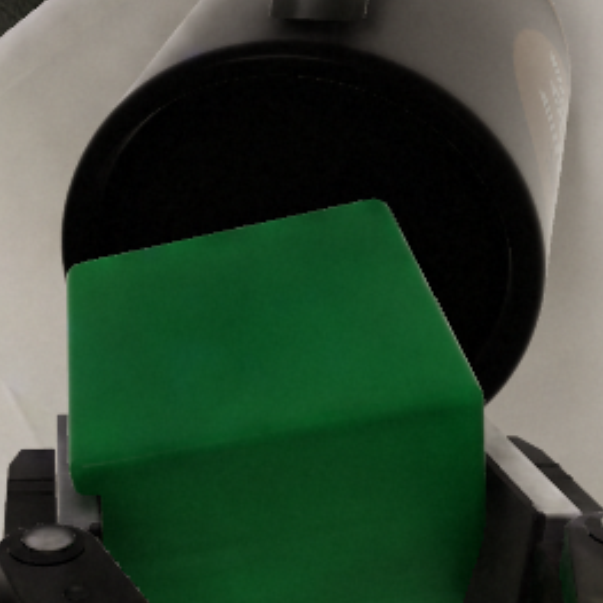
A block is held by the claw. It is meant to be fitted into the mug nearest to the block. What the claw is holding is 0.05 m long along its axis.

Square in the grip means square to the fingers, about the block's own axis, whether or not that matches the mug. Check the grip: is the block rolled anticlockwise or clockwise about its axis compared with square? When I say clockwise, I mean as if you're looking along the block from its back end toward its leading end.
Anticlockwise
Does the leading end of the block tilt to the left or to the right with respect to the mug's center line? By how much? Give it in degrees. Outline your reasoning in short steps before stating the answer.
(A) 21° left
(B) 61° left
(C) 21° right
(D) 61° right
Leading end at (242, 354)
50 mm back along its center line: (294, 574)
If it were straight, that would be at (152, 555)
The difference has a component of 137.7 px to the right
At about 7.69 px/mm, that's 137.7 / 7.69 = 17.9 mm
Its back end leans asin(17.9 / 50) = 21° that way, so its leading end points to the left
Answer: A
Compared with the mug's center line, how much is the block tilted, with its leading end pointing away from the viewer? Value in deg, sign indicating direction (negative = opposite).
5
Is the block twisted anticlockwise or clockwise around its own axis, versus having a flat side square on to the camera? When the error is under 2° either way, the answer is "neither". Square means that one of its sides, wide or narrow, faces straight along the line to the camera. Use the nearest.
Clockwise
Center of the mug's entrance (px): (279, 287)
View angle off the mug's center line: 32°
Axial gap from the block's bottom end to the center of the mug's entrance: 21.8 mm
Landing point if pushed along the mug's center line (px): (271, 289)
